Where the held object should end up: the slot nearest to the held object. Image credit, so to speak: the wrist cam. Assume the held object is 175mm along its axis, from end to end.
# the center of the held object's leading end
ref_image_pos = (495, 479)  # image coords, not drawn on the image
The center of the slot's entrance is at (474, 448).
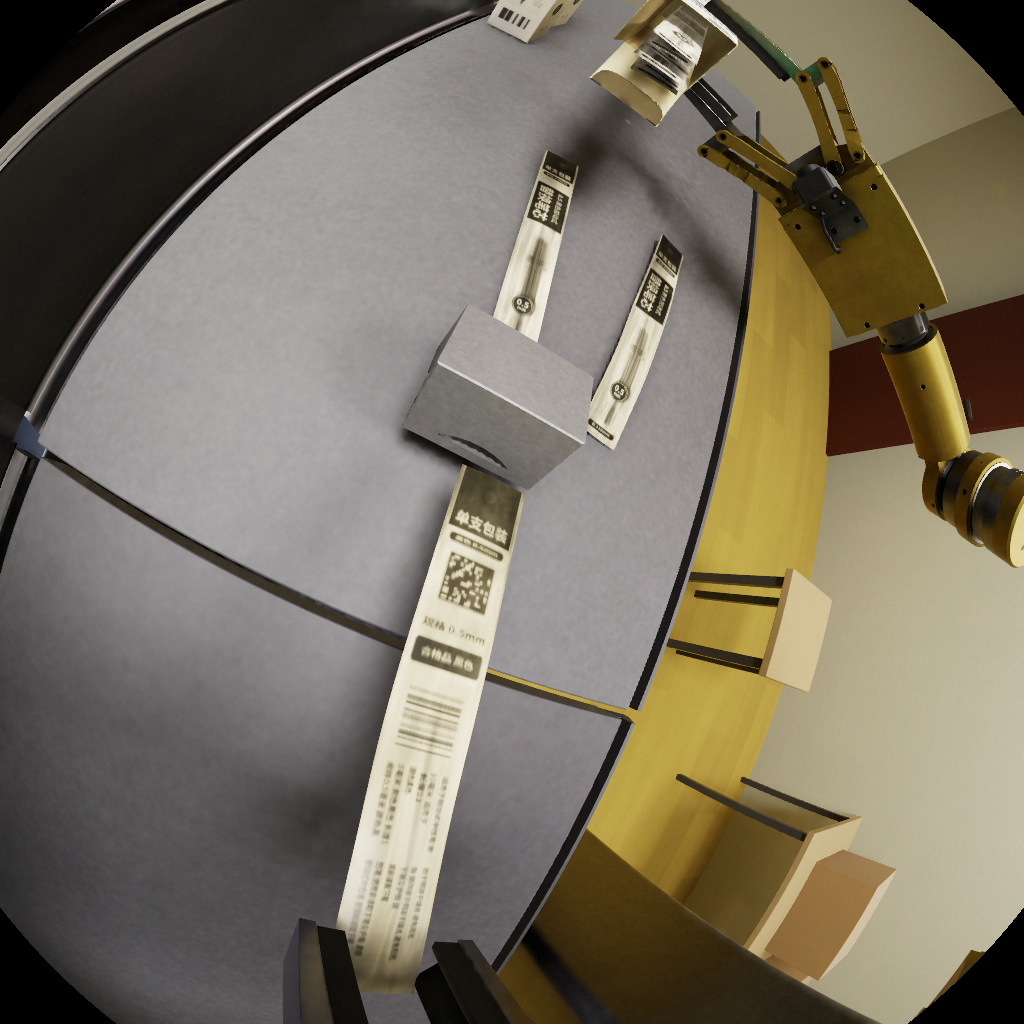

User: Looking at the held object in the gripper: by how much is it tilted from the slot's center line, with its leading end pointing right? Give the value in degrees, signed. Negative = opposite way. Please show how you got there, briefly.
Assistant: Leading end at (495, 479)
50 mm back along its center line: (461, 605)
If it were straight, that would be at (459, 606)
The difference has a component of 1.9 px right
At about 3.24 px/mm, that's 1.9 / 3.24 = 0.6 mm
Its tail end leans asin(0.6 / 50) = 1° that way, so its leading end points left
So: -1

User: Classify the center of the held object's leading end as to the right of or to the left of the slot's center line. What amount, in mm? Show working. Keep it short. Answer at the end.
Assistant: Leading end at (495, 479), slot at (474, 448)
Gap along the axis ≈ 14.7 mm
Pushed straight in, it lands at (503, 449)
Its miss has a component of 27.6 px right
Scale that way ≈ 2.58 px/mm
Offset = 27.6 / 2.58 = 10.7 mm
So: 10.7 mm right

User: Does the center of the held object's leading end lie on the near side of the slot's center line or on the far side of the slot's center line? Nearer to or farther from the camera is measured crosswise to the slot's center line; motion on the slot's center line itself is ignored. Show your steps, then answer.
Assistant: Leading end at (495, 479), slot at (474, 448)
Gap along the axis ≈ 14.7 mm
Pushed straight in, it lands at (503, 449)
Its miss has a component of 8.2 px to the near side
Scale that way ≈ 1.63 px/mm
Offset = 8.2 / 1.63 = 5.0 mm
So: near side

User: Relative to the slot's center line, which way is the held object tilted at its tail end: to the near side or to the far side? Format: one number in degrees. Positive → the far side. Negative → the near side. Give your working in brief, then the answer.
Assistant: If it were straight, the held object would be seen about 54° from end-on
It's seen about 53° from end-on
Its tail end leans 54 - 53 = 1° to the near side, so its leading end points to the far side
So: -1
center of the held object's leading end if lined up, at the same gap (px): (465, 478)
